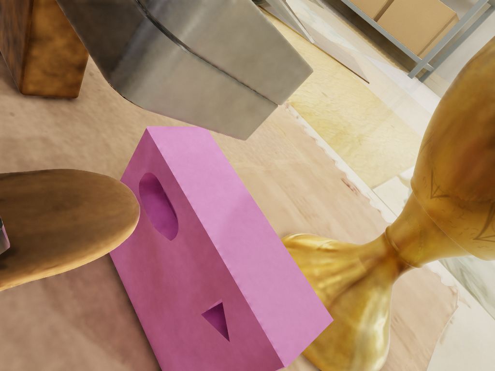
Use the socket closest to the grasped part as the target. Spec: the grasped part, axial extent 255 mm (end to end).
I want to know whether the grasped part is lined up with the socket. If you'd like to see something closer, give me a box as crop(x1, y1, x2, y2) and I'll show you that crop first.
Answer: crop(20, 130, 260, 370)
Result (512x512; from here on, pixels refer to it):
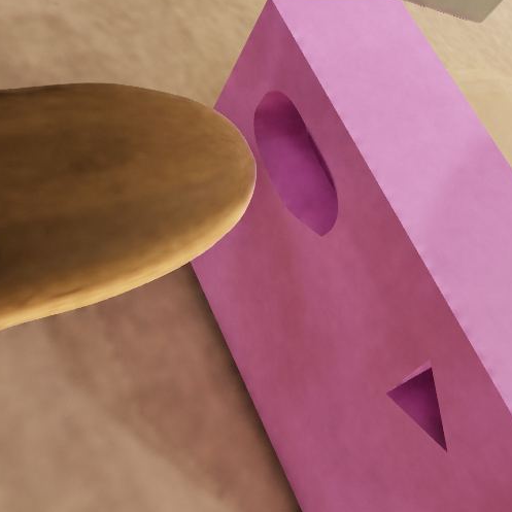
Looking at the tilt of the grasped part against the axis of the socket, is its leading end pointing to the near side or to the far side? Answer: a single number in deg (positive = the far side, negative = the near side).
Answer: 0
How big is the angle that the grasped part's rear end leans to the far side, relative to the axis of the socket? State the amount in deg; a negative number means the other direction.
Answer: 0
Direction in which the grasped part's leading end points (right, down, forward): [0.66, -0.14, 0.74]
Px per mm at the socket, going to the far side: 2.7
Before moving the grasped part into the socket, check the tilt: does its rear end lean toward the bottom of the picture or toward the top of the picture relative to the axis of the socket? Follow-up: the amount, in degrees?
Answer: Down, 1°
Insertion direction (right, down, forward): [0.65, -0.13, 0.74]
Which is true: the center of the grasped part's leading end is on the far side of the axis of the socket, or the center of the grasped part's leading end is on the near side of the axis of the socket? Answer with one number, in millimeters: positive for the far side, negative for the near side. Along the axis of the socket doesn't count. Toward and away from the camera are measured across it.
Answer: 1
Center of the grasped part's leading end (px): (247, 155)
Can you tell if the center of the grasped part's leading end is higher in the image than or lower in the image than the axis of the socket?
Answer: Higher
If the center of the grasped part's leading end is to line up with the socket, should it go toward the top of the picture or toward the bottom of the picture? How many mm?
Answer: Down, 3 mm
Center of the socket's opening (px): (293, 164)
